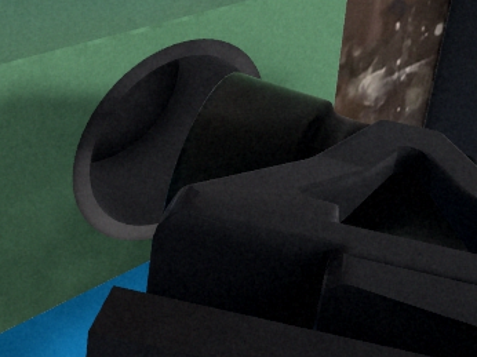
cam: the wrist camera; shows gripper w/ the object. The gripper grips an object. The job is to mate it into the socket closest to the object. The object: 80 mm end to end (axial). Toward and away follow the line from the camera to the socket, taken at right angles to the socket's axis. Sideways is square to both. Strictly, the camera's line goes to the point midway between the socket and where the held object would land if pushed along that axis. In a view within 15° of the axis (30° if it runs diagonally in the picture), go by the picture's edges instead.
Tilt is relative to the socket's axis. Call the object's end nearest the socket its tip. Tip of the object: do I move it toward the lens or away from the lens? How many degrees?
Away from the lens, 24°

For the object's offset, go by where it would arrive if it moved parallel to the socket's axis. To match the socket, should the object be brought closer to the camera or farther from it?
Farther

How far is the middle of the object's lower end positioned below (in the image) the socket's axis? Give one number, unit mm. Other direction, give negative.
-0.4

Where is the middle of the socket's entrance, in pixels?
(177, 141)

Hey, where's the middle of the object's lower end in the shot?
(205, 161)

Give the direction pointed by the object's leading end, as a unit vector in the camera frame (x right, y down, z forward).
[-0.94, -0.29, 0.17]

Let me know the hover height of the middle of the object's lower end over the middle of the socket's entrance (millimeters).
14.2 mm

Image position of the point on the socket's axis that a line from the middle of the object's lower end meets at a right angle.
(213, 168)

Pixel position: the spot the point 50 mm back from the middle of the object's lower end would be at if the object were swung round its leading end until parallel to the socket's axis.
(364, 281)

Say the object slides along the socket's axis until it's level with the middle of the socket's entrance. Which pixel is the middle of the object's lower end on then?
(169, 133)
